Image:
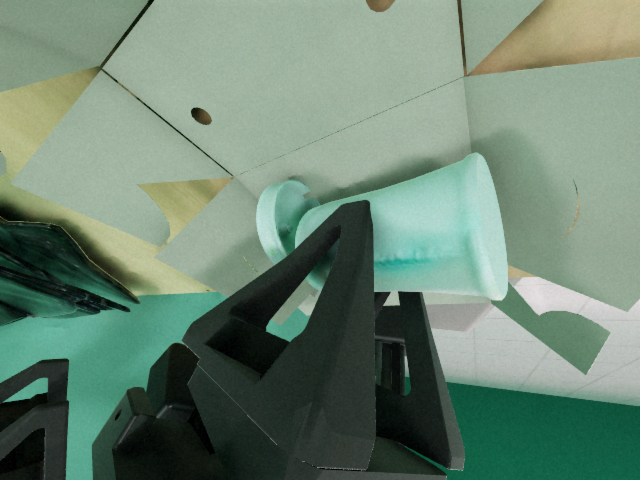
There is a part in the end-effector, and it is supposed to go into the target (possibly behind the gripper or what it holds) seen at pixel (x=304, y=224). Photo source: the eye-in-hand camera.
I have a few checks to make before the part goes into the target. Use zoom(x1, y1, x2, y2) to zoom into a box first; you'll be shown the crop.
zoom(220, 70, 570, 420)
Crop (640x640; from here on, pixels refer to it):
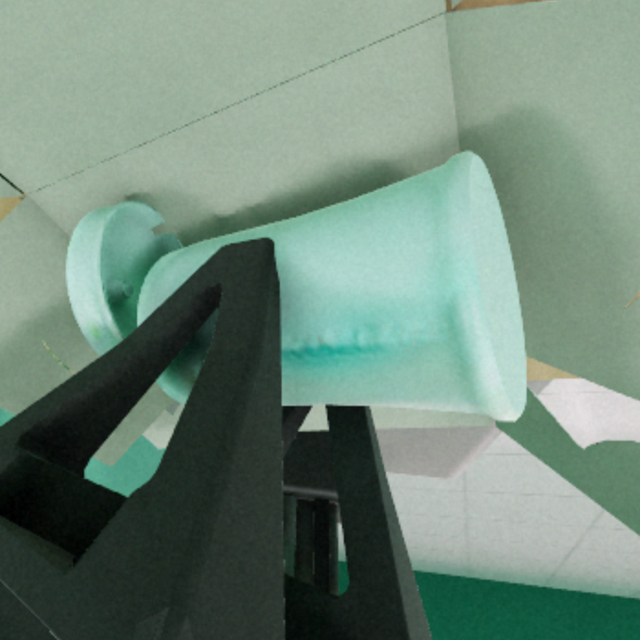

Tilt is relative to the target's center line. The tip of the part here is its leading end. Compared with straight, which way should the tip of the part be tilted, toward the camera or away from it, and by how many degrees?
Toward the camera, 12.0°

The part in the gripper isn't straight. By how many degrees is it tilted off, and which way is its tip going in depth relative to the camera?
12.0°, tip away from the camera

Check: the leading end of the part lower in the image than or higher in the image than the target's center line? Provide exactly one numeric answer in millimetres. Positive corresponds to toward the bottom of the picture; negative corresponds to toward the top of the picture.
16

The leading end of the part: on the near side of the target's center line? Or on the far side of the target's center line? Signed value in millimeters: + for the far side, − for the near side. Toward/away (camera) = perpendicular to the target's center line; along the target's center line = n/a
3

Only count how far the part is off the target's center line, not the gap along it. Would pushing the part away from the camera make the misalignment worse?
Yes
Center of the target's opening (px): (154, 282)
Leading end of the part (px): (195, 326)
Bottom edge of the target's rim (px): (169, 359)
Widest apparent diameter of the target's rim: 158 px
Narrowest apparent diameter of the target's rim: 87 px
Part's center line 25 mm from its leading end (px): (266, 316)
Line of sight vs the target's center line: 57.1 deg
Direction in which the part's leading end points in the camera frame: [-0.73, 0.13, 0.67]
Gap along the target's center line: 10 mm
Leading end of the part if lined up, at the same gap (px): (181, 275)
